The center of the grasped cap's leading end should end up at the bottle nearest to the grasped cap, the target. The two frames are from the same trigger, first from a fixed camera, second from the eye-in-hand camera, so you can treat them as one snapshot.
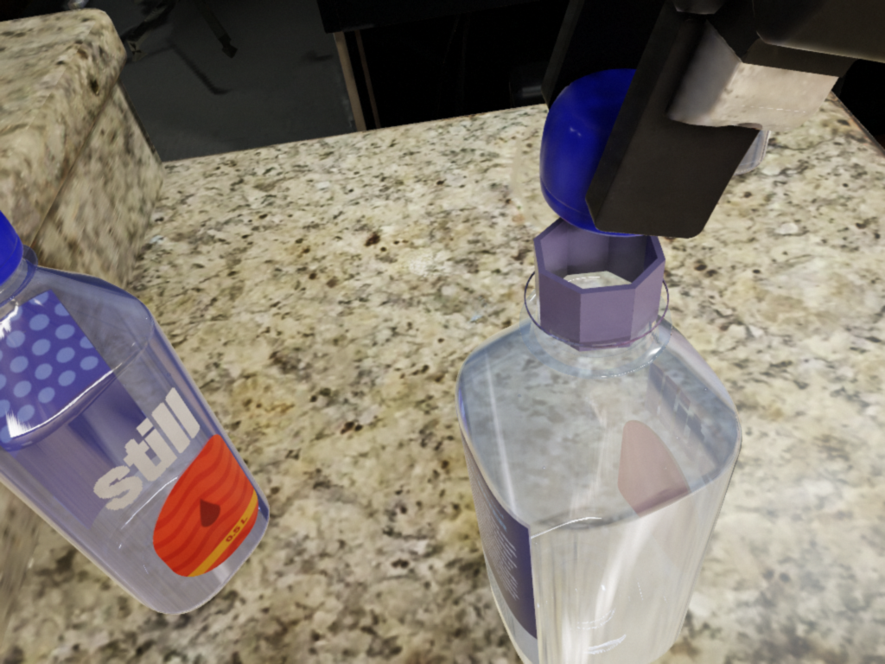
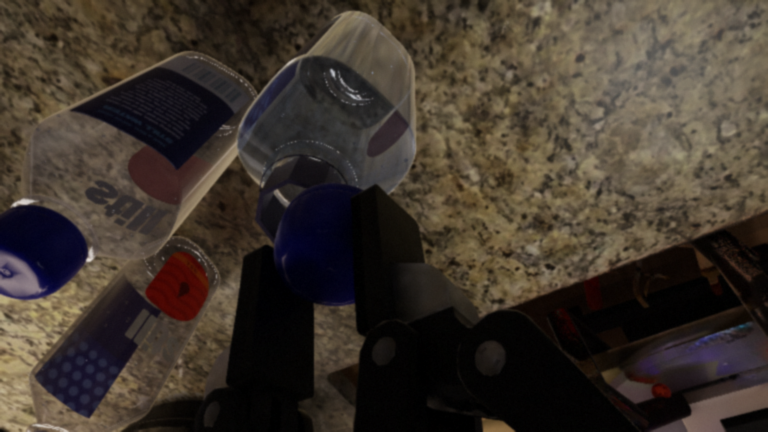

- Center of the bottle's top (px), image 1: [597, 248]
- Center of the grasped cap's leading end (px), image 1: [614, 190]
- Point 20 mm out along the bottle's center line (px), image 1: [600, 164]
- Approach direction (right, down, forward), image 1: [0.13, 0.67, 0.73]
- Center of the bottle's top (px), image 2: [297, 217]
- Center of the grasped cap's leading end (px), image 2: [338, 224]
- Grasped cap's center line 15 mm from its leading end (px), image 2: [331, 259]
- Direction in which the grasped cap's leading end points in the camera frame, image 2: [0.04, -0.60, 0.80]
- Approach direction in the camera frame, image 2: [0.06, -0.53, 0.85]
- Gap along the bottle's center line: 5 mm
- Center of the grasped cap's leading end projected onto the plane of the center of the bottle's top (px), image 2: [340, 216]
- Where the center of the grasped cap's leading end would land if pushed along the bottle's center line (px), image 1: [613, 208]
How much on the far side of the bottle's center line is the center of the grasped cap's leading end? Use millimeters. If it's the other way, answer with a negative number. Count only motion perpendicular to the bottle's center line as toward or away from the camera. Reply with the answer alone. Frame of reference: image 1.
13
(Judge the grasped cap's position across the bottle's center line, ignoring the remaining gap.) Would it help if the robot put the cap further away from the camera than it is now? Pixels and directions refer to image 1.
No
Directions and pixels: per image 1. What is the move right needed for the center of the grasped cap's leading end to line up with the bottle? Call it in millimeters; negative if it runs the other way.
-3
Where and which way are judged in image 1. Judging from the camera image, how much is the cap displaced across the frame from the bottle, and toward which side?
3 mm toward the right
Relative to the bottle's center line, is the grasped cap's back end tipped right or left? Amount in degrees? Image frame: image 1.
5° right
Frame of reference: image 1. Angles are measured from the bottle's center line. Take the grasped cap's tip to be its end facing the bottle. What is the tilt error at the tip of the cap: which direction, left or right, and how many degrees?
Left, 5°
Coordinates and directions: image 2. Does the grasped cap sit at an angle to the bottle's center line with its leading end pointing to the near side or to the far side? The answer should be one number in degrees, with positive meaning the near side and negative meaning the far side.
5
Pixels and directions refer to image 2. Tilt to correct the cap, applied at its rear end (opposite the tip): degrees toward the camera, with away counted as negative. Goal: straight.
5°
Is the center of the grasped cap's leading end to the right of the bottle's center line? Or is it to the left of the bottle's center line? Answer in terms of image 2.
Right
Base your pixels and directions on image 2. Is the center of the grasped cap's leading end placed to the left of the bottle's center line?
No
